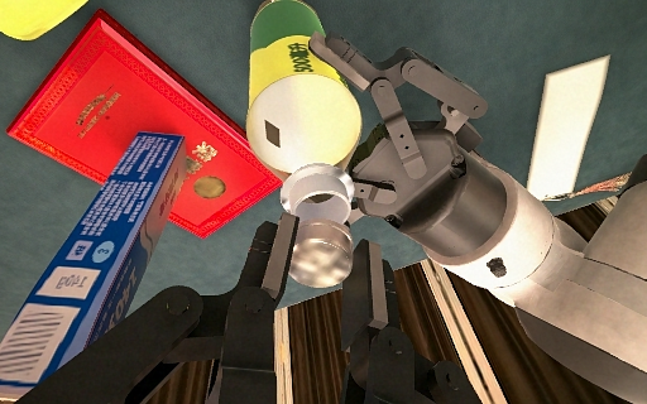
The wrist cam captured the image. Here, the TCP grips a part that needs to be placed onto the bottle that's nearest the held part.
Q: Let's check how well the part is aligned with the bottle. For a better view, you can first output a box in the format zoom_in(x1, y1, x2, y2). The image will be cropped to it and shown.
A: zoom_in(270, 160, 400, 290)
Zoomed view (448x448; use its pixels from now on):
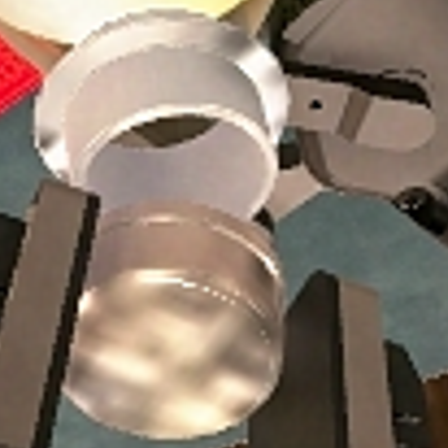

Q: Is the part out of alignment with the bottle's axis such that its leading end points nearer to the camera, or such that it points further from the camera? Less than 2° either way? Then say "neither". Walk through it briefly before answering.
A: If it were straight, the part would be seen about 52° from end-on
It's seen about 42° from end-on
Its back end leans 52 - 42 = 10° nearer to the camera, so its leading end points further from the camera
So: Further

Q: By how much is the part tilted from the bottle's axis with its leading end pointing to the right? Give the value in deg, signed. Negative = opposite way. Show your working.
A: Leading end at [170, 289]
10 mm back along its center line: [165, 347]
If it were straight, that would be at [181, 356]
The difference has a component of 13.5 px to the left
At about 8.66 px/mm, that's 13.5 / 8.66 = 1.6 mm
Its back end leans asin(1.6 / 10) = 9° that way, so its leading end points to the right
So: 9

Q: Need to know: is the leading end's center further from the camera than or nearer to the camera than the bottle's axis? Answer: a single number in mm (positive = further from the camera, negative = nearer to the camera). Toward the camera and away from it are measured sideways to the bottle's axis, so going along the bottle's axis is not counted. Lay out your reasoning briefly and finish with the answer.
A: Leading end at [170, 289], bottle at [175, 183]
Gap along the axis ≈ 5.4 mm
Pushed straight on, it lands at [164, 255]
Its miss has a component of 68.8 px further from the camera
Scale that way ≈ 5.47 px/mm
Offset = 68.8 / 5.47 = 12.6 mm
So: 12.6

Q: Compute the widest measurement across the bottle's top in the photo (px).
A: 211

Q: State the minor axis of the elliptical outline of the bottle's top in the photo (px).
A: 145

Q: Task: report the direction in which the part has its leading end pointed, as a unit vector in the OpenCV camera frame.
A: [0.04, -0.57, 0.82]
